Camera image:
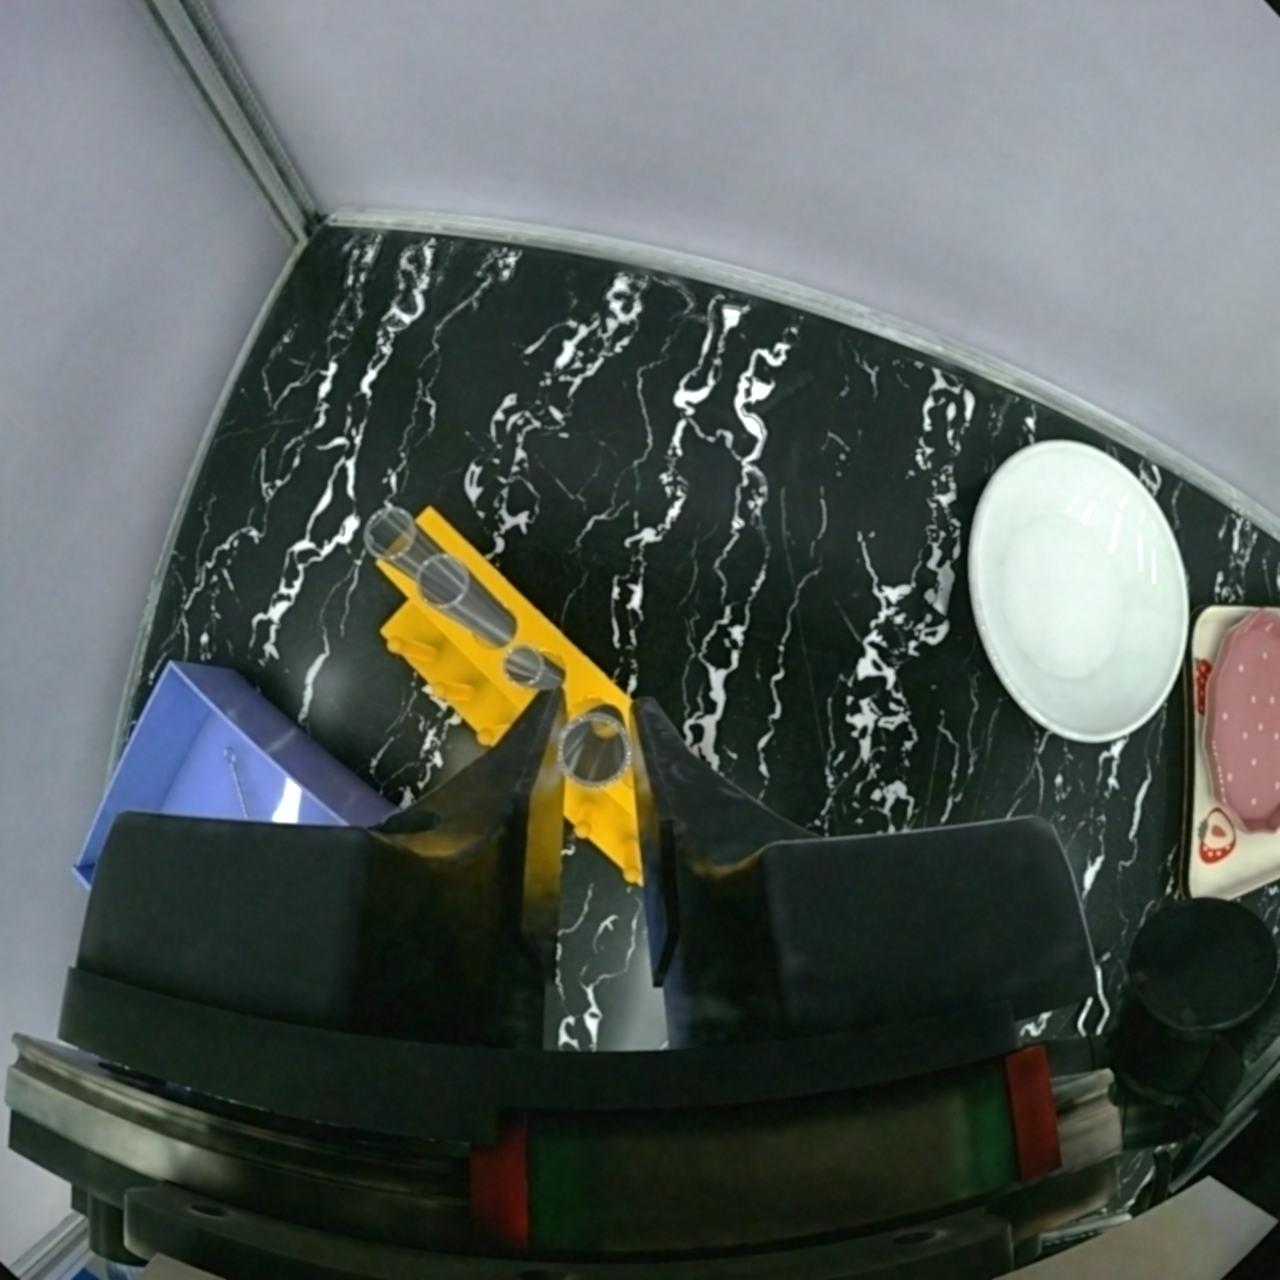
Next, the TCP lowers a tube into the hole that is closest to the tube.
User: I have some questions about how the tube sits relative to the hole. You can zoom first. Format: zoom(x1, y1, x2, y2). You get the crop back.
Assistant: zoom(550, 670, 670, 790)
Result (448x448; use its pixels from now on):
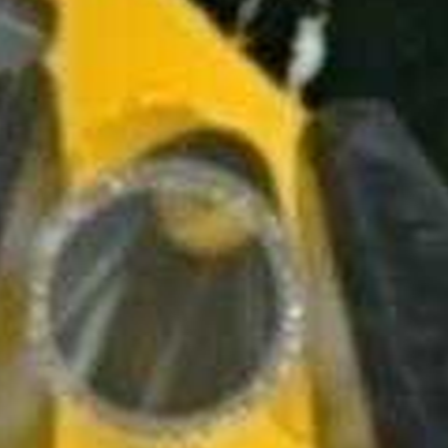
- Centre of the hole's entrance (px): x=158, y=189
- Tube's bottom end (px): x=210, y=189
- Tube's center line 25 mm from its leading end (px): x=206, y=199
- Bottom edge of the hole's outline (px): x=158, y=279
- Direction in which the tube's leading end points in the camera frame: [-0.03, 0.08, 1.00]
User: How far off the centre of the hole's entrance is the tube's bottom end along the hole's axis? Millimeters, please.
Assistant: Can't tell exactly from nearly end-on: probably 10 to 41 mm. A look from the side would help.
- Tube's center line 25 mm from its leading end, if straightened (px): x=207, y=195
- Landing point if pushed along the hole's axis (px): x=213, y=185
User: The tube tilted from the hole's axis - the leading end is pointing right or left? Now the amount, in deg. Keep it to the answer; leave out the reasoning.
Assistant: 0 degrees
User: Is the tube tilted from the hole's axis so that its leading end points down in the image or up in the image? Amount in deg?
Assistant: 1 degree up
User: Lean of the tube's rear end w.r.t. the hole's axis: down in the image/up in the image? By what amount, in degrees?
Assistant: 1 degree down
